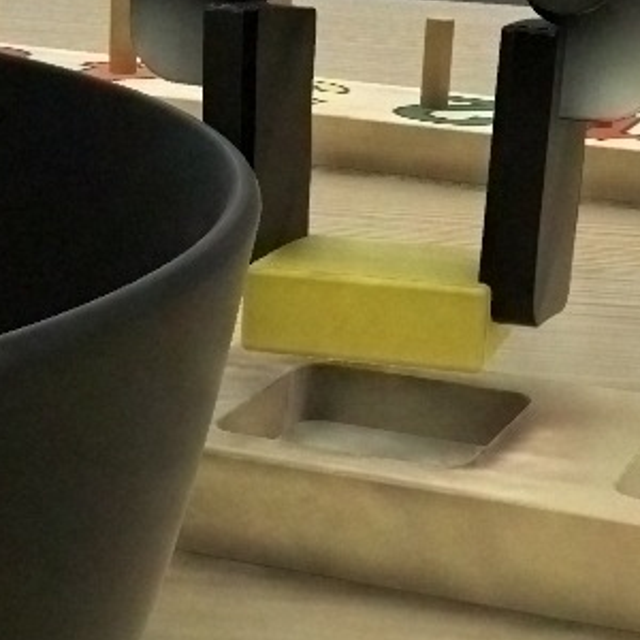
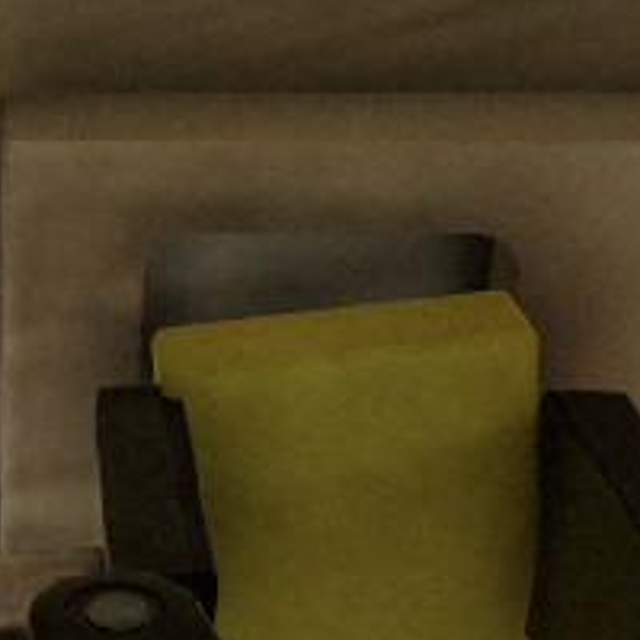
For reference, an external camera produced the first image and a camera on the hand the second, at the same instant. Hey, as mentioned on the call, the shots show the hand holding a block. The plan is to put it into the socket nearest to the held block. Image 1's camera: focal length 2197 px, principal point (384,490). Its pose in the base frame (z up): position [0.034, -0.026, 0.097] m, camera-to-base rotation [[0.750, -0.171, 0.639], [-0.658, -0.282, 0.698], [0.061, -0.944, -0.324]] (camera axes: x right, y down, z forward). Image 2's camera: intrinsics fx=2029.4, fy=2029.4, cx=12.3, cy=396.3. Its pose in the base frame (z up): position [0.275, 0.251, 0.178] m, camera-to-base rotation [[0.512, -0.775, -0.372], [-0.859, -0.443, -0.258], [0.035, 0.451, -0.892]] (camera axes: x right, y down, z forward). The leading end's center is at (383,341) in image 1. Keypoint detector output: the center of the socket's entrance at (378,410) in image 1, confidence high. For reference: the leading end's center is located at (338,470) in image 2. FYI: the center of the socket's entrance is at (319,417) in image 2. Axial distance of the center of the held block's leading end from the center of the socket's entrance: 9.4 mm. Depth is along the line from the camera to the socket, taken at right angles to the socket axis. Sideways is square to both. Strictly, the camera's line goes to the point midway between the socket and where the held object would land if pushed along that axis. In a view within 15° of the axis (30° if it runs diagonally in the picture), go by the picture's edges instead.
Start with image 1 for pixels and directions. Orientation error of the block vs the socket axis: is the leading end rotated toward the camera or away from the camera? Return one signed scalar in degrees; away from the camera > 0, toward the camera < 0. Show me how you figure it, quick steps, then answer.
If it were straight, the block would be seen about 75° from end-on
It's seen about 79° from end-on
Its rear end leans 79 - 75 = 4° away from the camera, so its leading end points toward the camera
Answer: -4

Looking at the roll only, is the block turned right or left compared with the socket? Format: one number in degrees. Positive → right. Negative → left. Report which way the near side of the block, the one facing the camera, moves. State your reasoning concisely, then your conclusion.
Across its leading end, its midline runs from (268,330) to (499,353)
Matched to the socket, that would run from (273,327) to (496,356)
So it's rolled about 7° right
Answer: 7

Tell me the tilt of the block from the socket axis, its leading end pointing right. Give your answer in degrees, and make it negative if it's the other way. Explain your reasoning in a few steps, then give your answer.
Leading end at (383,341)
10 mm back along its center line: (388,264)
If it were straight, that would be at (387,266)
The difference has a component of 0.1 px right
At about 7.84 px/mm, that's 0.1 / 7.84 = 0.0 mm
Its rear end leans asin(0.0 / 10) = 0° that way
Answer: 0

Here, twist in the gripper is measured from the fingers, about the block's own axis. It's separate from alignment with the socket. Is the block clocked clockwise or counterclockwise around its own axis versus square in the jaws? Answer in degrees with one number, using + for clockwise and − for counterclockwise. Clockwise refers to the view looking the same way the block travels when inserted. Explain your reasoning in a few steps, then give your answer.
Across its leading end, its midline runs from (268,330) to (499,353)
Square in the fingers, that would run from (272,327) to (496,356)
So it's rolled about 7° counterclockwise
Answer: -7

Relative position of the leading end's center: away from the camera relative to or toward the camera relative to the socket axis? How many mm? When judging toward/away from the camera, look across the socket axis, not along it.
Toward, 0.3 mm
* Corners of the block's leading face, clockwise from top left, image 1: (237,351), (296,310), (516,332), (481,376)
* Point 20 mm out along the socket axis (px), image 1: (388,260)
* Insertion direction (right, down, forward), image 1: [-0.06, 0.94, 0.32]
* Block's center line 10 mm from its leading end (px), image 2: (357,521)
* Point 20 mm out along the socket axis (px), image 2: (359,528)
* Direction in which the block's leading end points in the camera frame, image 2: [-0.02, -0.39, 0.92]
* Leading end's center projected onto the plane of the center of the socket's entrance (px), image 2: (319,420)
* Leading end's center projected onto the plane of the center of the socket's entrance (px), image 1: (378,411)

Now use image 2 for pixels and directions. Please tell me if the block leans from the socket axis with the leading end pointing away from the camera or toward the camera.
Away

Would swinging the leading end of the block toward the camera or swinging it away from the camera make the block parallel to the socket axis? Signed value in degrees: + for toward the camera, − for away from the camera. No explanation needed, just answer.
4
